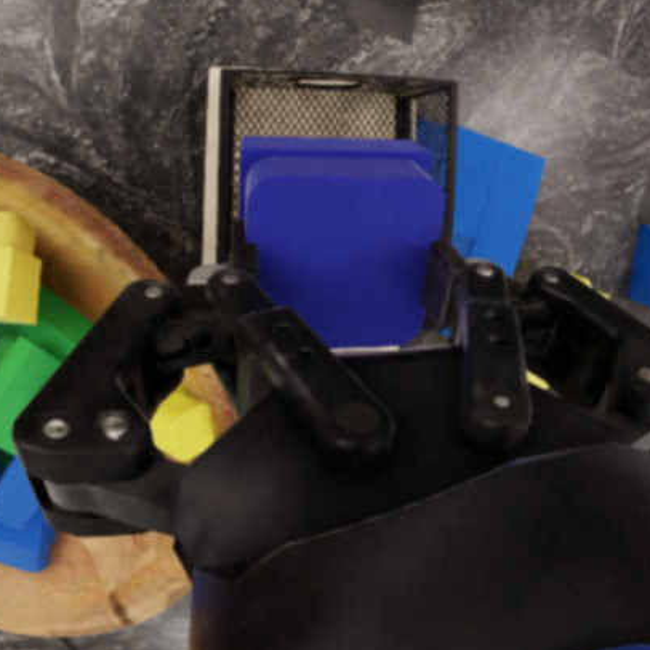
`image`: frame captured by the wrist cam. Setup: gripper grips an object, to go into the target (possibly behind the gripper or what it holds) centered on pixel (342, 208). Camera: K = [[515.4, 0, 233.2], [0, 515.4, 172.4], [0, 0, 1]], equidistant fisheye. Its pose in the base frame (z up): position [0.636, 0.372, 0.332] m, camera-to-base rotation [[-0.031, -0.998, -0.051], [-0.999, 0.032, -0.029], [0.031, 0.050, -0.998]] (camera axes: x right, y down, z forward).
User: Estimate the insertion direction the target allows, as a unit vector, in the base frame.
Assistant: [0.00, 0.00, -1.00]
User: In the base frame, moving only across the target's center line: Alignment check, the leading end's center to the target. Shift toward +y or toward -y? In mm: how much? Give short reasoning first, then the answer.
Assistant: Move to the right ≈ 10.2 mm, along [-0.03, -1.00, 0.00]
Move toward the bottom of the picture ≈ -3.0 mm, along [-1.00, 0.03, 0.00]
y: 10.2 × -1.0 + -3.0 × 0.03 = -10.3 mm
Answer: -y, 10.3 mm
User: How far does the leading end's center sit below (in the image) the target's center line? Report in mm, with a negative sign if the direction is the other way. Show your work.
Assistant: Leading end at (324, 221), target at (342, 208)
Gap along the axis ≈ 13.8 mm
Pushed straight in, it lands at (317, 216)
Its miss has a component of 7.5 px toward the bottom of the picture
Scale that way ≈ 2.49 px/mm
Offset = 7.5 / 2.49 = 3.0 mm
Answer: 3.0
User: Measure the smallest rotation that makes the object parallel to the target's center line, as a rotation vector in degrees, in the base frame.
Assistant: [3, 15, 0]
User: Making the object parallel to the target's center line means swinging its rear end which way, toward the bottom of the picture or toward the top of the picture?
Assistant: Up
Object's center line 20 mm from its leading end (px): (333, 244)
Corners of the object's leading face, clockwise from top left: (240, 135), (415, 139), (394, 292), (237, 294)
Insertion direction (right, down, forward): [-0.03, -0.05, 1.00]
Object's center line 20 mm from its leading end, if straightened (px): (336, 229)
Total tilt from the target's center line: 15 degrees
